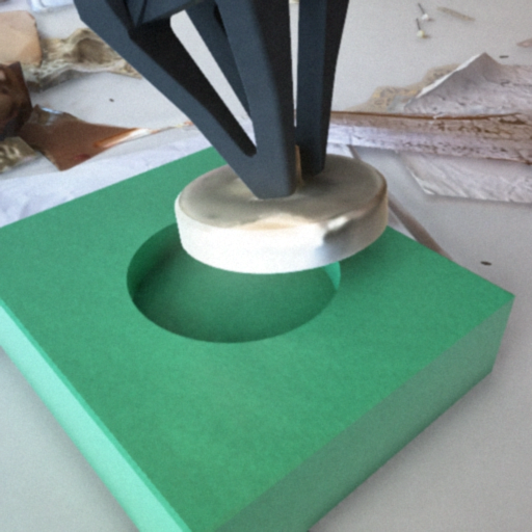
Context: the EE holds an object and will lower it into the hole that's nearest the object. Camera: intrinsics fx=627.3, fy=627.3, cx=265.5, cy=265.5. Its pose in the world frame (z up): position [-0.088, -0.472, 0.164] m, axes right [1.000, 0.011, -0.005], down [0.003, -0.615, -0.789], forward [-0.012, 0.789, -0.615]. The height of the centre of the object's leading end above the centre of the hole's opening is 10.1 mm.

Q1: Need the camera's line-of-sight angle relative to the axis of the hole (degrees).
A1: 52°

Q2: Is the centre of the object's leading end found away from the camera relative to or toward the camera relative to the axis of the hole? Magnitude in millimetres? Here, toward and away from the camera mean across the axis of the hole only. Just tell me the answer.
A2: away, 9.8 mm

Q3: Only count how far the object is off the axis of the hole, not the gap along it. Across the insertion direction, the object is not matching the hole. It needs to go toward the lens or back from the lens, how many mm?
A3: Toward the lens, 9.8 mm.

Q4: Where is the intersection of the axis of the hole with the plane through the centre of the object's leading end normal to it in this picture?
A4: [232, 243]

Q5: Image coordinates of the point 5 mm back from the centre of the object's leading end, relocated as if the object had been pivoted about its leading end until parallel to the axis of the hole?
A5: [283, 212]

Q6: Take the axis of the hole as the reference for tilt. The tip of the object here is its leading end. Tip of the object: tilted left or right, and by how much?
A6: Right by 6°

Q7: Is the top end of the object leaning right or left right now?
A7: Left

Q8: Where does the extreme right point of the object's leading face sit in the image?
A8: [386, 213]

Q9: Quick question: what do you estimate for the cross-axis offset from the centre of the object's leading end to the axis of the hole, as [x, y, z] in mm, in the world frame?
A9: [-16.5, -10.3, 0.0]

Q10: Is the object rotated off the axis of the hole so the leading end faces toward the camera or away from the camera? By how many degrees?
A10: toward, 10°

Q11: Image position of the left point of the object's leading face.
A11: [181, 236]

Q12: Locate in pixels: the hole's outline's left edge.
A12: [127, 269]

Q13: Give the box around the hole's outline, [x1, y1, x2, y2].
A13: [126, 209, 340, 343]

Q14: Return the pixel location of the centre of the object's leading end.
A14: [283, 225]

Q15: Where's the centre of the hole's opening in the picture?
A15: [233, 267]

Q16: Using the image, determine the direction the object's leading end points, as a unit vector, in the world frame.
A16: [0.11, -0.17, -0.98]

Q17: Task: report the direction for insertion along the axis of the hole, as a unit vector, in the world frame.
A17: [0.00, 0.00, -1.00]

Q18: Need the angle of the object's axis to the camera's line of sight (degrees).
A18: 65°

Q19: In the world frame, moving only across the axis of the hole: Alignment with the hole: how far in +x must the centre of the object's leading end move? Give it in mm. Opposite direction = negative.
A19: -16.5

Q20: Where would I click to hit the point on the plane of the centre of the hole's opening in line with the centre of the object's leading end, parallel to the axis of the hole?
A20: [283, 249]

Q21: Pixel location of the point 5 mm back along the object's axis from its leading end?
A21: [281, 211]

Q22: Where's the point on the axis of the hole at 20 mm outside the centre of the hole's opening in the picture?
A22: [231, 217]
